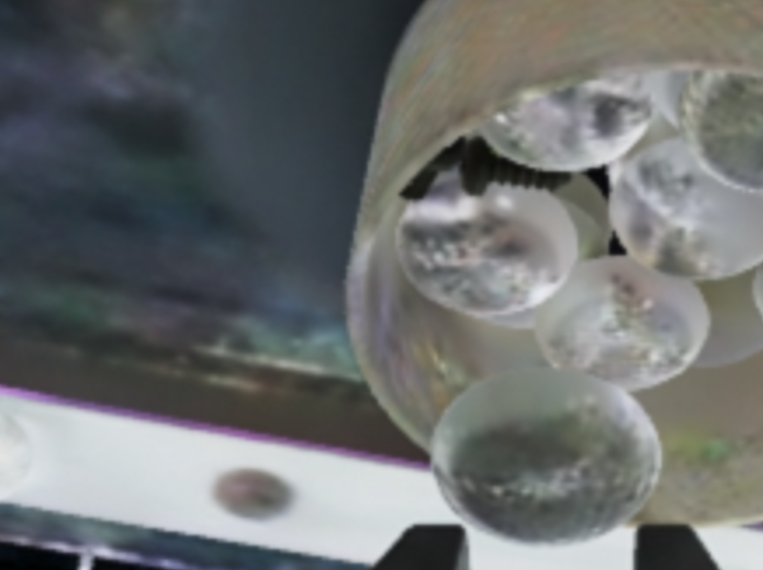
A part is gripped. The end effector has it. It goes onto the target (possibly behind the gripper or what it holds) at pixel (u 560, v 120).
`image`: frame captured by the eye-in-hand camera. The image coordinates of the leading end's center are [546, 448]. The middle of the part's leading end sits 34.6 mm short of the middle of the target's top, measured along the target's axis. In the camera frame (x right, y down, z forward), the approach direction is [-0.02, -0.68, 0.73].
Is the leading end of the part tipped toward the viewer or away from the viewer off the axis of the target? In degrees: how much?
Away, 5 degrees
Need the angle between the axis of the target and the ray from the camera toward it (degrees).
41 degrees
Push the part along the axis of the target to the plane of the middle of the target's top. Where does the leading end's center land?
[554, 119]
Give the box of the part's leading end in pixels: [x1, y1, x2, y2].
[430, 363, 660, 528]
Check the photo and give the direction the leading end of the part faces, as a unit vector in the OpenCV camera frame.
[-0.01, -0.62, 0.79]
